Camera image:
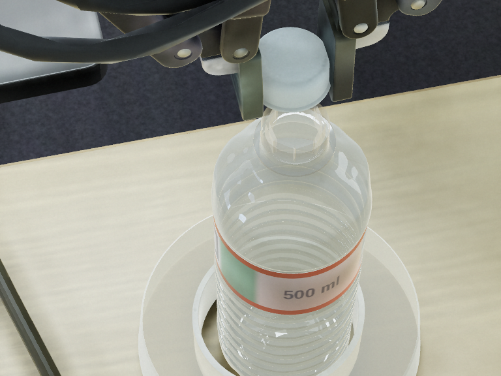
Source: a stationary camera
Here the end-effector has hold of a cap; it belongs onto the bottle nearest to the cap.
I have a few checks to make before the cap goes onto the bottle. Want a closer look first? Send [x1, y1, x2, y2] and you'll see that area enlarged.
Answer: [230, 10, 400, 180]
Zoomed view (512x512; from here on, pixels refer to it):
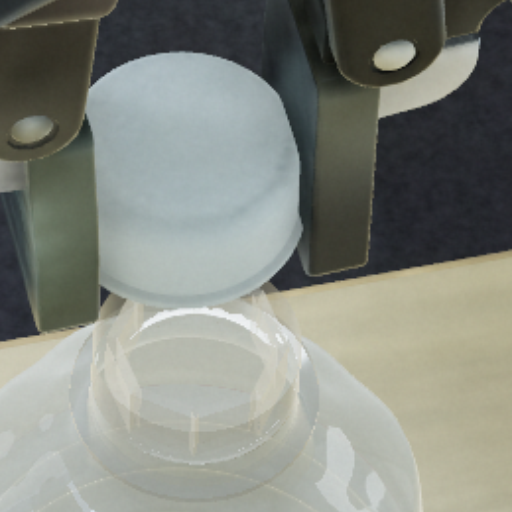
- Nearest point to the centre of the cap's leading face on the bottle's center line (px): [204, 214]
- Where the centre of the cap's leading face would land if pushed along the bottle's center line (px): [174, 330]
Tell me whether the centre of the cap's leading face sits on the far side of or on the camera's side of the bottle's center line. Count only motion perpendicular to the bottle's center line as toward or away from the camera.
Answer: Far side
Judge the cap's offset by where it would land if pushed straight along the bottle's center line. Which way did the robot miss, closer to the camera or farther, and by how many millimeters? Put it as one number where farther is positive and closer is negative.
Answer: +1.4 mm
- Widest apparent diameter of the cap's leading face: 252 px
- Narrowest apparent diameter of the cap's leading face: 209 px
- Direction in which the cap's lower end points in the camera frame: [0.01, 0.48, 0.88]
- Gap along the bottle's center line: 2.64 cm
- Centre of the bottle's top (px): [197, 341]
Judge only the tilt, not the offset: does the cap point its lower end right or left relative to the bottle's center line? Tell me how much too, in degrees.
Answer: Right, 1 degree
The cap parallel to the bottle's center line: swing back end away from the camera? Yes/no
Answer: Yes
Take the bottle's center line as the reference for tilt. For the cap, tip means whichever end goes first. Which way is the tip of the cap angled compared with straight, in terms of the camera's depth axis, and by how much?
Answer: Away from the camera, 2°
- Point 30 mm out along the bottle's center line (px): [205, 196]
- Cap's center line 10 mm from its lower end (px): [181, 154]
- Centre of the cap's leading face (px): [180, 203]
